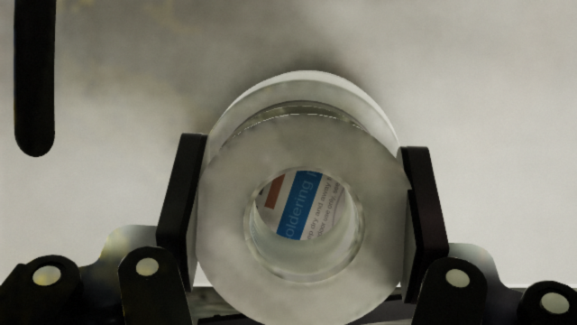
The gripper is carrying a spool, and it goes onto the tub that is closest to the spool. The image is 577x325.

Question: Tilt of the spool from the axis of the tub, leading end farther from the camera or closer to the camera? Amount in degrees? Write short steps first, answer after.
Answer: Leading end at (300, 196)
30 mm back along its center line: (302, 215)
If it were straight, that would be at (302, 232)
The difference has a component of 16.3 px closer to the camera
At about 3.88 px/mm, that's 16.3 / 3.88 = 4.2 mm
Its back end leans asin(4.2 / 30) = 8° that way, so its leading end points farther from the camera
Answer: farther, 8 degrees
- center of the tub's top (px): (300, 189)
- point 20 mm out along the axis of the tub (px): (301, 210)
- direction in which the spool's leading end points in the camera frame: [0.00, -0.10, 0.99]
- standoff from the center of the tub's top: 7.7 mm
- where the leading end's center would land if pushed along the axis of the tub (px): (299, 189)
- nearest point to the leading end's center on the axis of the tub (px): (301, 196)
